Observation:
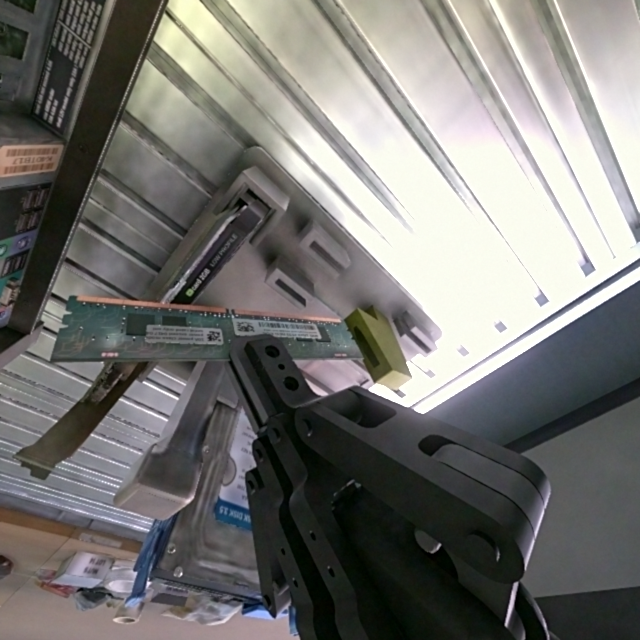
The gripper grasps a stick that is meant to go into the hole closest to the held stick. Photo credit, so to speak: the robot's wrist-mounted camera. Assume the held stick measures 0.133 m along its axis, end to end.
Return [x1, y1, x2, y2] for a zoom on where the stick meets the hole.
[130, 170, 440, 480]
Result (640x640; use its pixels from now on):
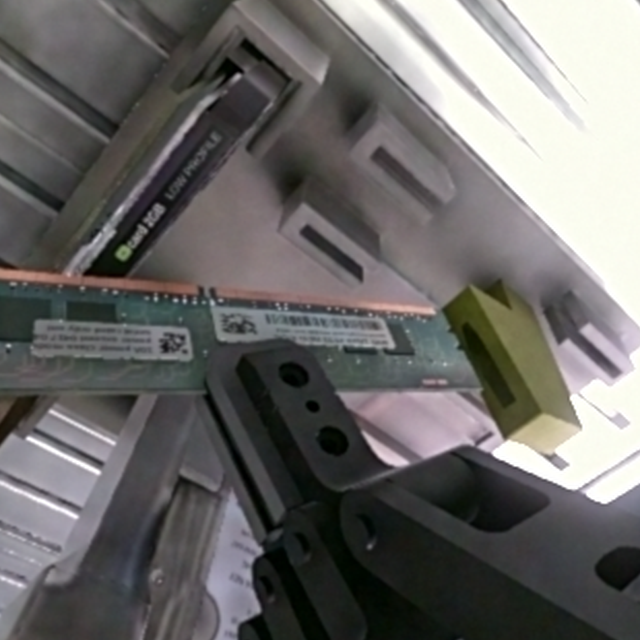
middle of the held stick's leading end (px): (459, 348)
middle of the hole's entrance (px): (485, 362)
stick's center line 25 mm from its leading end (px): (389, 344)
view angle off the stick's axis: 50 deg
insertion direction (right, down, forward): [0.65, 0.31, 0.70]
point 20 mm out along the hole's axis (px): (448, 345)
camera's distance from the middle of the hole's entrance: 18.4 cm
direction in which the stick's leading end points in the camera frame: [0.83, 0.07, 0.55]
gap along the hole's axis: 15.1 mm
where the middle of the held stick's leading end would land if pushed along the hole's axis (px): (486, 360)

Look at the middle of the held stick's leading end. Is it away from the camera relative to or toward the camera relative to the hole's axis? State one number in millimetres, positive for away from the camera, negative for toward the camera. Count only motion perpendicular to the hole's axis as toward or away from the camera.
-0.3

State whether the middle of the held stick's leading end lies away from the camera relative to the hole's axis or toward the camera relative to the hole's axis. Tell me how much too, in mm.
toward, 0.3 mm

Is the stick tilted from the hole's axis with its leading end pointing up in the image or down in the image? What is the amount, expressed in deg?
up, 17 deg

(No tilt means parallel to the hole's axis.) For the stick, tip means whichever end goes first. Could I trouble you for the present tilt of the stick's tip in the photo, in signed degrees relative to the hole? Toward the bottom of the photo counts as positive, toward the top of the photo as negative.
-17°

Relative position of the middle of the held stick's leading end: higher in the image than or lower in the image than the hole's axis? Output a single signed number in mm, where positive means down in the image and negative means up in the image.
-0.7

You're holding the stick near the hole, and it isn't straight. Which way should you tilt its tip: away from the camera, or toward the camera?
away

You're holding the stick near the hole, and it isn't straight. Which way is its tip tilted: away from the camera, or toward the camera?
toward
